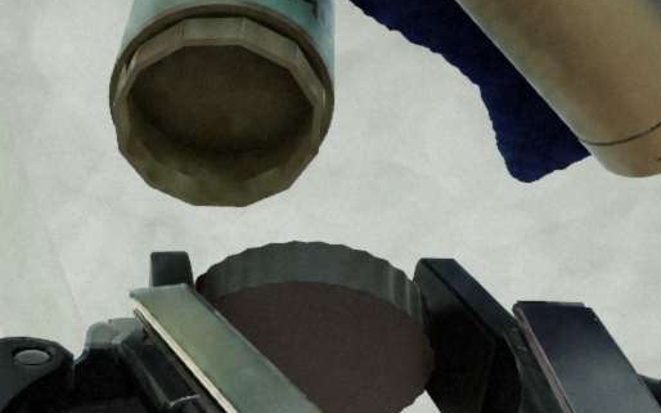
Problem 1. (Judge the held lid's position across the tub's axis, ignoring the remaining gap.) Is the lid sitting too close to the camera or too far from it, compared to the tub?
Too far

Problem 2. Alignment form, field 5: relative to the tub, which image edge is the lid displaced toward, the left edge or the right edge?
Right edge

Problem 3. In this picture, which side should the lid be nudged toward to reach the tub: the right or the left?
It should be nudged toward the left.

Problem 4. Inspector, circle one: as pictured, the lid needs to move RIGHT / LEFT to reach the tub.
Left
